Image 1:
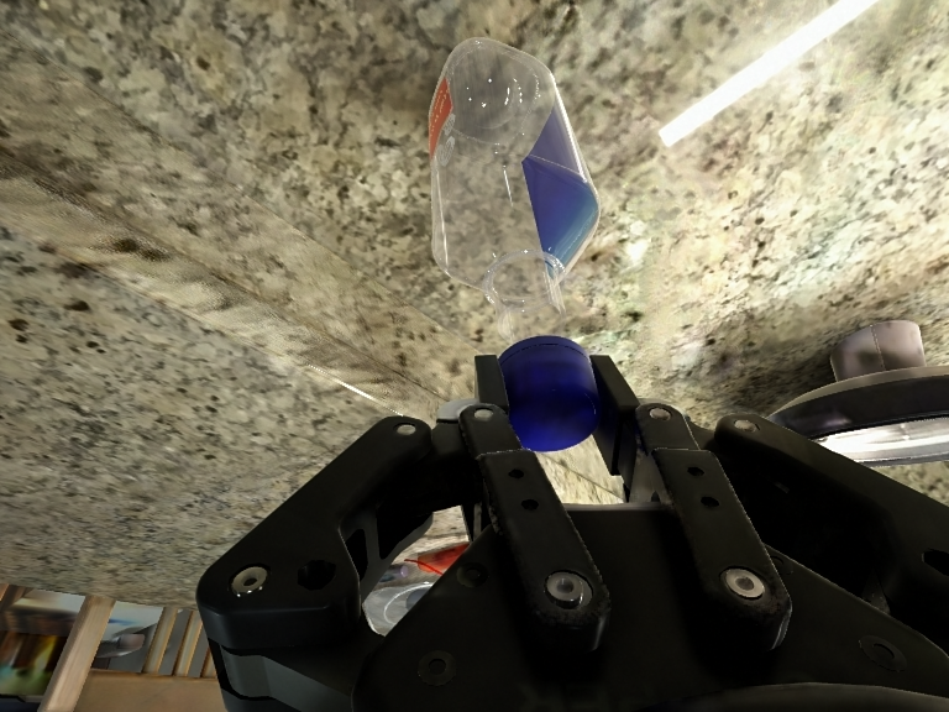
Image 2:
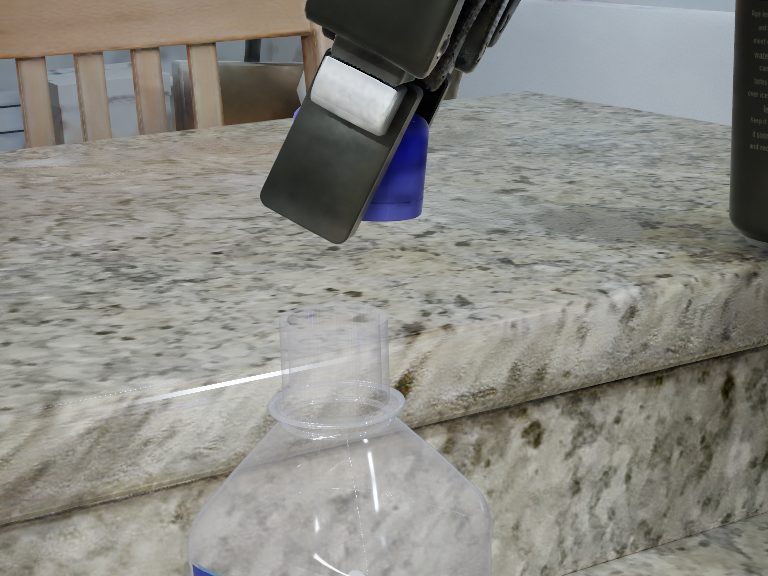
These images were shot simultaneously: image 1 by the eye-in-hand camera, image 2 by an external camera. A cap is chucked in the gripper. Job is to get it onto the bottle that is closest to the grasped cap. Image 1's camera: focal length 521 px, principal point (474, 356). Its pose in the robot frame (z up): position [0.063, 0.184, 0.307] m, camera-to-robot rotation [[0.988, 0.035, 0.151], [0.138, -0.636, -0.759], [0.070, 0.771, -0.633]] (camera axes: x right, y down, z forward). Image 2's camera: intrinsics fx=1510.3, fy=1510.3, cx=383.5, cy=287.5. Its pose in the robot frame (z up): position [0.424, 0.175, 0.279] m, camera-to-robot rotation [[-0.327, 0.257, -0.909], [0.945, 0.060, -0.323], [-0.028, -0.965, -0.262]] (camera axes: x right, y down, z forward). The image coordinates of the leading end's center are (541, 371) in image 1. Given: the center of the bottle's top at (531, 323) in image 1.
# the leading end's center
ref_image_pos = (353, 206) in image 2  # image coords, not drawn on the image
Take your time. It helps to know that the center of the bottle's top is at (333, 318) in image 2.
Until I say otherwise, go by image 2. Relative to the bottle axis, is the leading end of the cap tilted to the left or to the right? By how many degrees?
7° left
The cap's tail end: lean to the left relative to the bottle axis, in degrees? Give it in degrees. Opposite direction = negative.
-7
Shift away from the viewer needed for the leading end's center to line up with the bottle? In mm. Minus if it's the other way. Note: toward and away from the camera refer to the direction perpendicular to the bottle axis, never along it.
0.3
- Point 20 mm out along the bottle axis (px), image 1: (540, 366)
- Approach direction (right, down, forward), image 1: [-0.07, -0.77, 0.63]
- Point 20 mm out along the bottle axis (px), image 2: (330, 233)
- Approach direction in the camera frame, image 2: [0.03, 0.96, 0.26]
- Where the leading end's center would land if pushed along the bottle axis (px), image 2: (357, 317)
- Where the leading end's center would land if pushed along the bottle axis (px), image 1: (530, 312)
